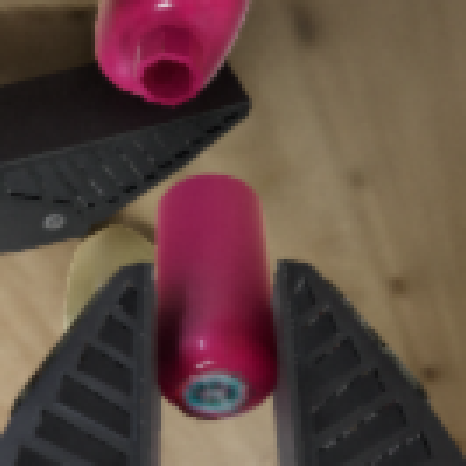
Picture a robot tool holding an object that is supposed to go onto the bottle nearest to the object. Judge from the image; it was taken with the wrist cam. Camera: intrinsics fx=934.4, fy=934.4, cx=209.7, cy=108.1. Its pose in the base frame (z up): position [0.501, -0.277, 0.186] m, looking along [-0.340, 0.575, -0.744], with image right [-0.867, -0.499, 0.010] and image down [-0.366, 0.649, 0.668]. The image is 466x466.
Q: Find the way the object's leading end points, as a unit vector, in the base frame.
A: [-0.04, 0.11, -0.99]
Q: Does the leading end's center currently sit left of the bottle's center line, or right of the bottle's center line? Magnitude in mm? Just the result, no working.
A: Right, 8 mm
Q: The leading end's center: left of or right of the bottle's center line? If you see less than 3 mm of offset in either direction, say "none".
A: Right
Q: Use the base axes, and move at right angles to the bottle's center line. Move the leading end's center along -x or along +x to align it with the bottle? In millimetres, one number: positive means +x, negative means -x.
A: 7
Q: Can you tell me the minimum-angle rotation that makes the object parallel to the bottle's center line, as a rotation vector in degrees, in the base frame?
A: [-6, -2, 0]
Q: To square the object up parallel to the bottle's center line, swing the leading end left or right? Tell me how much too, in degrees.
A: Right, 1 degree
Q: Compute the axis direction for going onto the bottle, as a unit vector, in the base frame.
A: [0.00, 0.00, -1.00]
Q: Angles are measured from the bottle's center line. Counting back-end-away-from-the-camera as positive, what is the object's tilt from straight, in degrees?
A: -6 degrees
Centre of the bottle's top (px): [167, 79]
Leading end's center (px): [209, 212]
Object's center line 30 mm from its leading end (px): [216, 355]
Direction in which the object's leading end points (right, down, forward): [-0.03, -0.58, 0.81]
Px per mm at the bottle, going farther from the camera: 4.0
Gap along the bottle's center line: 33 mm
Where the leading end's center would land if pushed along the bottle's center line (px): [208, 84]
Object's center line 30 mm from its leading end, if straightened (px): [211, 369]
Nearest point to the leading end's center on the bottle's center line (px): [163, 207]
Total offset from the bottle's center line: 8 mm
